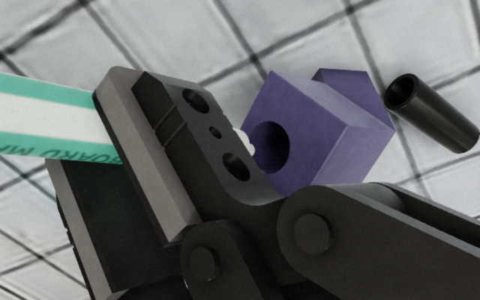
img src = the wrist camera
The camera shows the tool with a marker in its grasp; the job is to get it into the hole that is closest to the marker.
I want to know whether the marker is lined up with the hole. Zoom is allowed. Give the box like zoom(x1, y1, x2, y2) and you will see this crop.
zoom(200, 90, 300, 190)
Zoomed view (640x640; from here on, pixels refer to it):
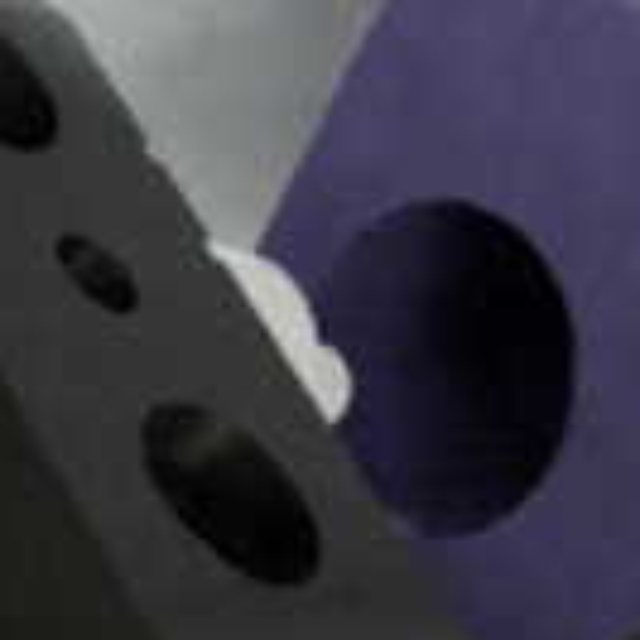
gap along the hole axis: 2 mm

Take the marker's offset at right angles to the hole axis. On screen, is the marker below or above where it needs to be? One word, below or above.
below
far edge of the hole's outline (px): (302, 366)

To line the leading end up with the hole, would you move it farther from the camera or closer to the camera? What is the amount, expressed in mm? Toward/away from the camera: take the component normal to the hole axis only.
4 mm closer

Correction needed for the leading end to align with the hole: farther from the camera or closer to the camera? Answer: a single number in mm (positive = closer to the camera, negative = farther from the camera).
4

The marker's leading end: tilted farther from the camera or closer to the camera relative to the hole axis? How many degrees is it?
1° farther
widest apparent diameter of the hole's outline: 341 px
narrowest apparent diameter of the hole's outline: 271 px
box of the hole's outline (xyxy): [302, 200, 574, 540]
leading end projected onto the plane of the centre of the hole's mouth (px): (369, 392)
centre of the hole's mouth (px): (433, 369)

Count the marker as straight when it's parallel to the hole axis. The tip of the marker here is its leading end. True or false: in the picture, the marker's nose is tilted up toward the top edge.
False

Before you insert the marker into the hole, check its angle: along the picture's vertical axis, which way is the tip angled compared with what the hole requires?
Down
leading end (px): (342, 391)
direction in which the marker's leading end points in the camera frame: [0.63, 0.09, 0.77]
